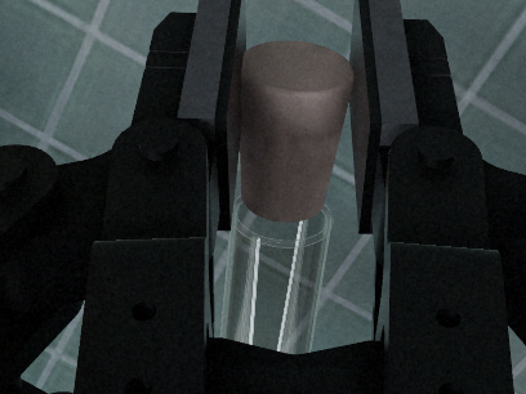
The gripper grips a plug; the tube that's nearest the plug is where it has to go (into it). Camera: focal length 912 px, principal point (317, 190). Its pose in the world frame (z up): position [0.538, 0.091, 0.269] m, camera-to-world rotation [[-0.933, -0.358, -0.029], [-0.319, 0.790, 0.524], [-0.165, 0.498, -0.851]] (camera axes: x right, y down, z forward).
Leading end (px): (282, 199)
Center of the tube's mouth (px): (282, 213)
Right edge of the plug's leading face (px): (324, 203)
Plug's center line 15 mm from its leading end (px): (290, 129)
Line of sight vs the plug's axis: 55°
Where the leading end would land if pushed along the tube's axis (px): (280, 218)

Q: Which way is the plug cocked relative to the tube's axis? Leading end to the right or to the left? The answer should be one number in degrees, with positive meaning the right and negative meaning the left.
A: 1

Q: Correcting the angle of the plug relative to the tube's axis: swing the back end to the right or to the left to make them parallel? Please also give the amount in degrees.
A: Right, 1°

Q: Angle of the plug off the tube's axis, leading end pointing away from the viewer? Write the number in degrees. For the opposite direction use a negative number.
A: 3

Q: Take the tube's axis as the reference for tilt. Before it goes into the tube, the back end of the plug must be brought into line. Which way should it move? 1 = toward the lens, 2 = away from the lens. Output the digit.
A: 2

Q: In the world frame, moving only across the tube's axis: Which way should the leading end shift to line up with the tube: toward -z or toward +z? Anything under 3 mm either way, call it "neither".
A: neither

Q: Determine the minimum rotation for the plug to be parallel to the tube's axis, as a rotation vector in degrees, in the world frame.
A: [3, 1, -1]

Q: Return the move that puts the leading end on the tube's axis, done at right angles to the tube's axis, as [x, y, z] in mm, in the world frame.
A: [0.0, 0.0, -1.7]

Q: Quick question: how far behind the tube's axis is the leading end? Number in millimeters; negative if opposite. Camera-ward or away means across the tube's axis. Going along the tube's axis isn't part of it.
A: -1.7

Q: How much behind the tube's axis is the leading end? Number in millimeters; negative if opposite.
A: -1.7
